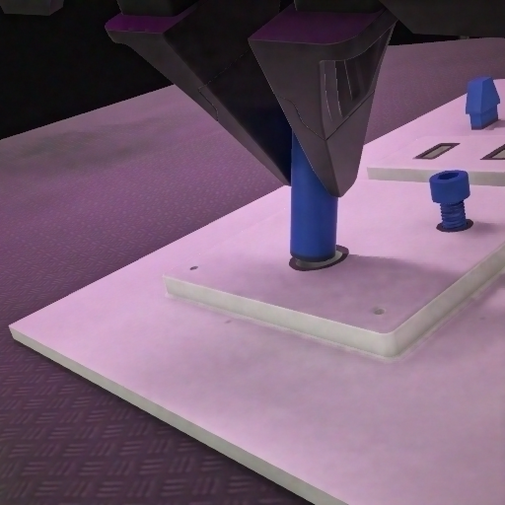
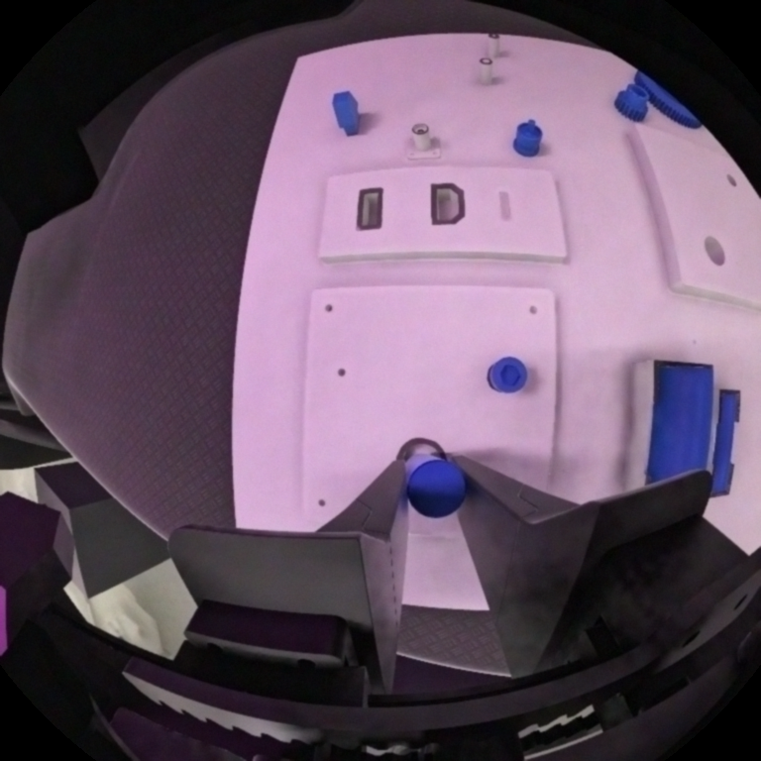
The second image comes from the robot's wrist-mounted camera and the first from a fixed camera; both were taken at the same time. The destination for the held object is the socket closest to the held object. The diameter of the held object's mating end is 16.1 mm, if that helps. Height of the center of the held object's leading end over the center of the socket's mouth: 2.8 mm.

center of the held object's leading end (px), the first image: [312, 254]
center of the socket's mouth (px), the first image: [318, 257]
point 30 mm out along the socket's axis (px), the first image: [301, 178]
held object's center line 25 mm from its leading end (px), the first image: [314, 185]
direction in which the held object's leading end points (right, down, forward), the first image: [0.01, 0.93, 0.37]
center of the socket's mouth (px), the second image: [421, 463]
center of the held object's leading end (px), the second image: [422, 472]
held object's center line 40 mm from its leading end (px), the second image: [432, 485]
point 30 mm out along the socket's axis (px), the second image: [412, 483]
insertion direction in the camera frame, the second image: [0.22, 0.03, 0.98]
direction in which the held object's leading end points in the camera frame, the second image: [0.05, 0.18, 0.98]
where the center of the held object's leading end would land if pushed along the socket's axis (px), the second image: [422, 470]
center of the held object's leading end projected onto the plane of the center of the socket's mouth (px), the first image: [314, 261]

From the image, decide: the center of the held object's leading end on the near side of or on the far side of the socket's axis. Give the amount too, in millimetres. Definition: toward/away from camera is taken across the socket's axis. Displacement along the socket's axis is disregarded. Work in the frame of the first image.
near side, 2.6 mm

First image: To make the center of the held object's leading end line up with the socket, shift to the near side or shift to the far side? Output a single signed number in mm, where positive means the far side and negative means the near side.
2.6

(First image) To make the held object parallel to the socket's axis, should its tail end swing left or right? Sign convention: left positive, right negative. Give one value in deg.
13.2

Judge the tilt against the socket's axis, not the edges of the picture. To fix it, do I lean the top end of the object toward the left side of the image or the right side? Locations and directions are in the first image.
Left side

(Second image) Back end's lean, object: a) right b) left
a

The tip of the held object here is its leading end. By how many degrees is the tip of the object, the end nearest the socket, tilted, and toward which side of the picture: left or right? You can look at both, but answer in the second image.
9.7° to the left
